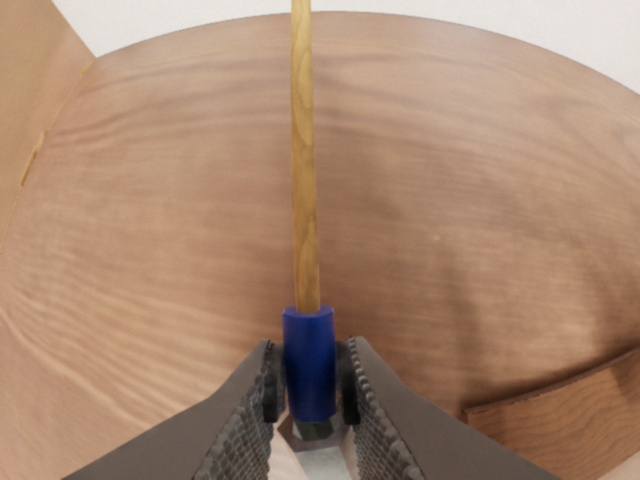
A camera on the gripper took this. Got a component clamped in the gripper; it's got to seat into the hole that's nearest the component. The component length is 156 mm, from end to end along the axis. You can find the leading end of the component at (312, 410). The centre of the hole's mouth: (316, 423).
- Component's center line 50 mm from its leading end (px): (306, 262)
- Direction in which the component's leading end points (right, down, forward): [0.03, 1.00, 0.03]
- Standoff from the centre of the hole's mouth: 6.3 mm
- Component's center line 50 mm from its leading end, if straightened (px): (266, 273)
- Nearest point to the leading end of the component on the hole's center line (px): (311, 411)
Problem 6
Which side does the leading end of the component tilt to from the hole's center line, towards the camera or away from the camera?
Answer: Towards
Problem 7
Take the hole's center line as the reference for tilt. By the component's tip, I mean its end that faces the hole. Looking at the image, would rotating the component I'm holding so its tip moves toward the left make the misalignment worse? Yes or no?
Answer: Yes
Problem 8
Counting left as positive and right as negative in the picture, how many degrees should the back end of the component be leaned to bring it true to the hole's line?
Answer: 14°
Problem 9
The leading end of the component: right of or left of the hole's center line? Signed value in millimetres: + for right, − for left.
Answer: 0.5
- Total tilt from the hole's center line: 15°
